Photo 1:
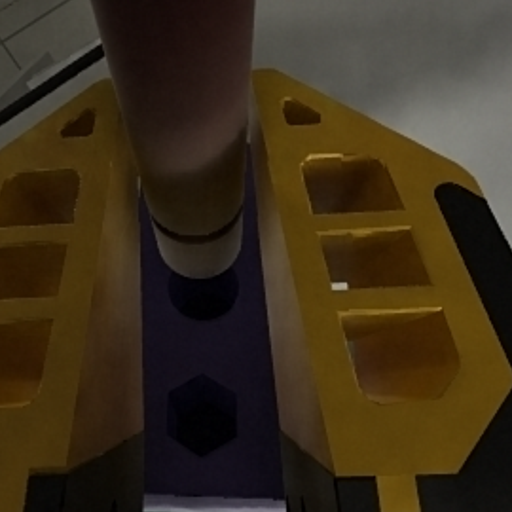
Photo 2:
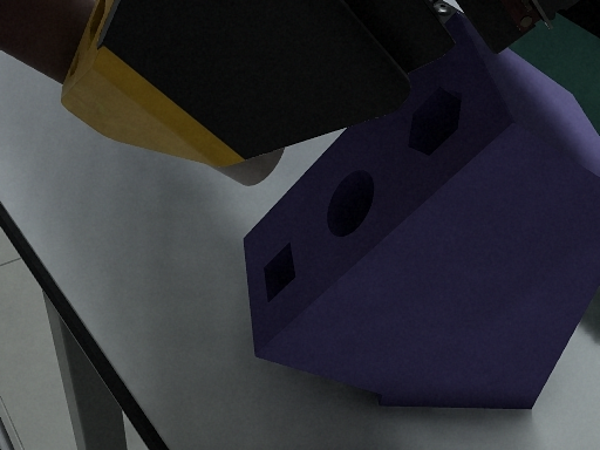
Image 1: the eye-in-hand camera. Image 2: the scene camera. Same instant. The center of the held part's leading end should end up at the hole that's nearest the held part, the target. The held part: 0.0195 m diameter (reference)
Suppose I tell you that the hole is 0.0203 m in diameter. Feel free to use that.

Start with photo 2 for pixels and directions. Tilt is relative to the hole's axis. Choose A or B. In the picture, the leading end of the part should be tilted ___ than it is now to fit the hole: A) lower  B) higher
B
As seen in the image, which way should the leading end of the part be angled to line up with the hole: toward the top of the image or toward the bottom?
top
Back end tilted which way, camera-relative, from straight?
Toward the camera.
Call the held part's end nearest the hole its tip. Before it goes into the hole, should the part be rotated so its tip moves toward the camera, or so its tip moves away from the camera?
It should be rotated so its tip moves toward the camera.
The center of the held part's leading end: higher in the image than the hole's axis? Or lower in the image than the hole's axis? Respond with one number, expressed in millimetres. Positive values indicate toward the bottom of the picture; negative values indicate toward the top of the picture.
-2.1
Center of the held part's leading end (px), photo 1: [199, 240]
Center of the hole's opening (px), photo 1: [203, 286]
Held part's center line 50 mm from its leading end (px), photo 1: [186, 121]
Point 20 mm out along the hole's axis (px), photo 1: [200, 254]
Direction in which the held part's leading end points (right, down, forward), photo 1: [0.09, 0.46, 0.88]
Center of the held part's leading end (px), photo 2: [263, 154]
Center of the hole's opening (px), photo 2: [349, 203]
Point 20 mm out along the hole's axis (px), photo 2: [294, 177]
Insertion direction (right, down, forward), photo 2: [0.79, 0.34, 0.51]
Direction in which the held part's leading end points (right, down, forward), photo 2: [0.73, 0.40, 0.56]
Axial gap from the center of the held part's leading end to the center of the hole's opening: 31.6 mm
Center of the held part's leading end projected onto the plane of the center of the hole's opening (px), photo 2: [354, 197]
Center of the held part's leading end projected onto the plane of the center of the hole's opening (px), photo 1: [204, 293]
